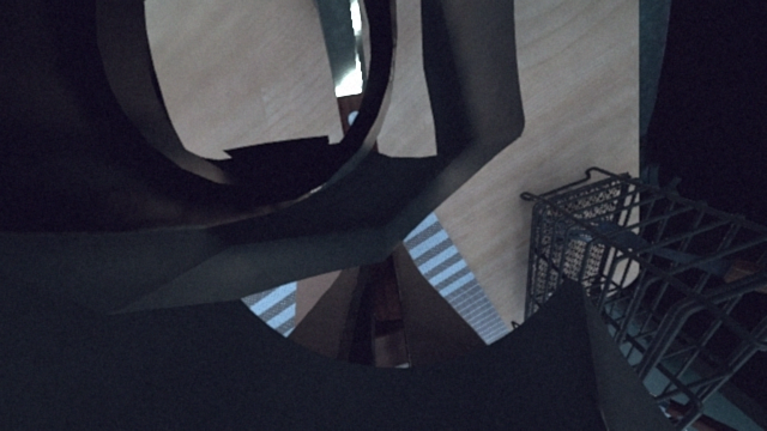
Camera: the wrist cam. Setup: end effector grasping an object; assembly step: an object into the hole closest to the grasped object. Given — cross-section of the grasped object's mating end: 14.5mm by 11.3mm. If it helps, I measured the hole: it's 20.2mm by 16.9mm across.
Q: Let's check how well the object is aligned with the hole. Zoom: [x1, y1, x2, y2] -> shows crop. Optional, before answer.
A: [330, 260, 450, 380]
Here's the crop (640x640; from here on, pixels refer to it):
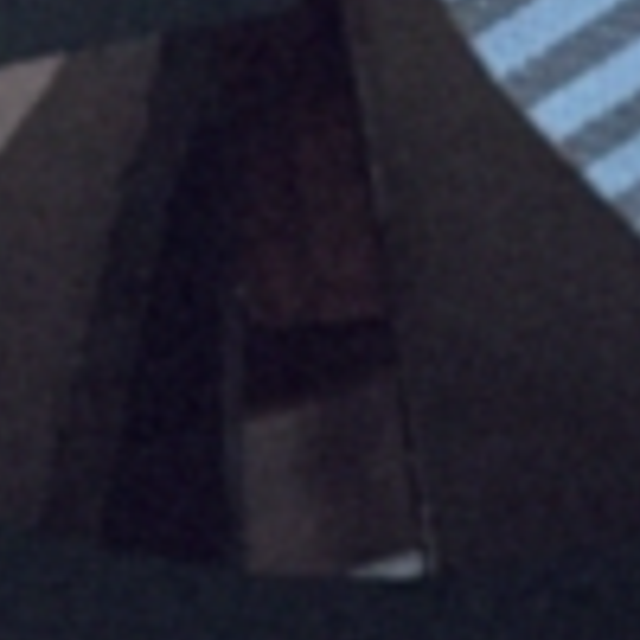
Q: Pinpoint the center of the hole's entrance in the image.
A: [308, 306]
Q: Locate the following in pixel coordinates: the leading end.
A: [329, 289]
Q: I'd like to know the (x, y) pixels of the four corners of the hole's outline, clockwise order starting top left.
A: [189, 265], [384, 206], [438, 350], [223, 419]
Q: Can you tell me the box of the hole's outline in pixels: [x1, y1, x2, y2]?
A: [189, 206, 438, 419]
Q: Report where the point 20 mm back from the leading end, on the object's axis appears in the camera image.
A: [296, 102]
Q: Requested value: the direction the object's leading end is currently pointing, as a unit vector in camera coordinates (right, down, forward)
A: [0.15, 0.93, 0.32]
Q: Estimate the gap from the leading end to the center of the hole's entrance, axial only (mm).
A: 4.9 mm
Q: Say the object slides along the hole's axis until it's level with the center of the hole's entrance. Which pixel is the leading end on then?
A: [336, 321]
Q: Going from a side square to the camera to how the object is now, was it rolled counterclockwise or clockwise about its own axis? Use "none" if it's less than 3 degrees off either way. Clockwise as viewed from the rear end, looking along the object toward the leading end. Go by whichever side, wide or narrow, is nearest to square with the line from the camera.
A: Clockwise
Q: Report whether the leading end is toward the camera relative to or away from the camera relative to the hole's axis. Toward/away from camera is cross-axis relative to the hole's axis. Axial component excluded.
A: Toward
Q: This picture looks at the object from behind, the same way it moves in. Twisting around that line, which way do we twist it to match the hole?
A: Counterclockwise.
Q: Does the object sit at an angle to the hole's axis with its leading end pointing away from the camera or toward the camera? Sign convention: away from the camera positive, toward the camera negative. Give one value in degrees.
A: -14.6
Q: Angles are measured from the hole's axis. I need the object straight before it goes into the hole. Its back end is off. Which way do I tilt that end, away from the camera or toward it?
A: Toward the camera.
